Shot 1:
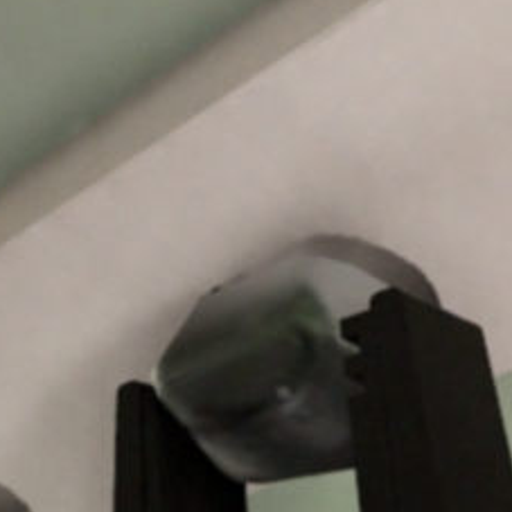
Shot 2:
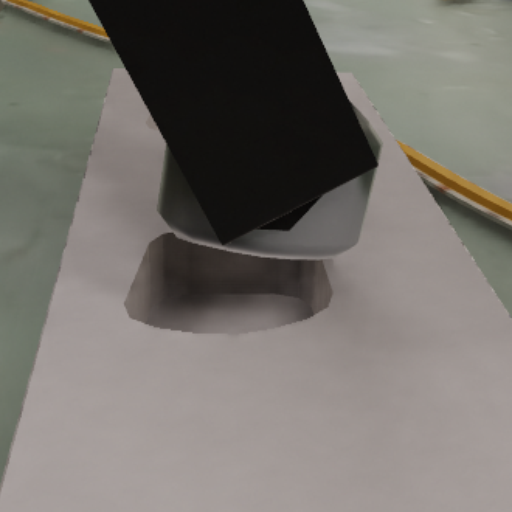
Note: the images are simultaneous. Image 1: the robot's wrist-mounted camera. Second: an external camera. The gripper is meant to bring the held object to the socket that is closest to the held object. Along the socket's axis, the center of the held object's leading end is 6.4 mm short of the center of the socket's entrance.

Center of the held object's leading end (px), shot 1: [321, 333]
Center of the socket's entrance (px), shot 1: [322, 321]
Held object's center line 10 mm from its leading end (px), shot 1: [294, 389]
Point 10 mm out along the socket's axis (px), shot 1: [317, 377]
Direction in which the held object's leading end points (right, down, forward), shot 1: [0.31, -0.54, 0.78]
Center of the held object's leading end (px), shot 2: [255, 232]
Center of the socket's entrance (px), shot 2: [228, 276]
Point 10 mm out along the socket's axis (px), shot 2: [229, 193]
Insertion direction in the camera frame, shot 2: [-0.04, 0.87, 0.49]
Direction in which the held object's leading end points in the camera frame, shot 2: [-0.17, 0.93, 0.31]
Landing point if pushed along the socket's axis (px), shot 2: [253, 285]
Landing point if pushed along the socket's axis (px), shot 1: [324, 298]
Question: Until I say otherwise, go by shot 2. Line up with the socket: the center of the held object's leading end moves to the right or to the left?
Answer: Left
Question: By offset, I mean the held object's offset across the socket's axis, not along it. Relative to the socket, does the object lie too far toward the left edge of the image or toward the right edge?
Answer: It lies too far toward the right edge.
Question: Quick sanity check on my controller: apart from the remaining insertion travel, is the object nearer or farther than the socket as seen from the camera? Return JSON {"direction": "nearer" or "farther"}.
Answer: {"direction": "nearer"}
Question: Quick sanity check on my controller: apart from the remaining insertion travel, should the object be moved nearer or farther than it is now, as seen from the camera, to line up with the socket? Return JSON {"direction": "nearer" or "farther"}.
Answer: {"direction": "farther"}
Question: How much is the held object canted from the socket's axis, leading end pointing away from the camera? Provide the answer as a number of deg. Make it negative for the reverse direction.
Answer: -11
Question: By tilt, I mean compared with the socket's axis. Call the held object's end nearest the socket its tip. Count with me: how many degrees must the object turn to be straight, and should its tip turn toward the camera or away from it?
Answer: 11 degrees, away from the camera.
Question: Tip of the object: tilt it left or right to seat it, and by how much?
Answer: Right by 8°
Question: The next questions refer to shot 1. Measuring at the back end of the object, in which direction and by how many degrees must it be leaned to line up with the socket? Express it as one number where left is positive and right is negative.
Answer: -13°
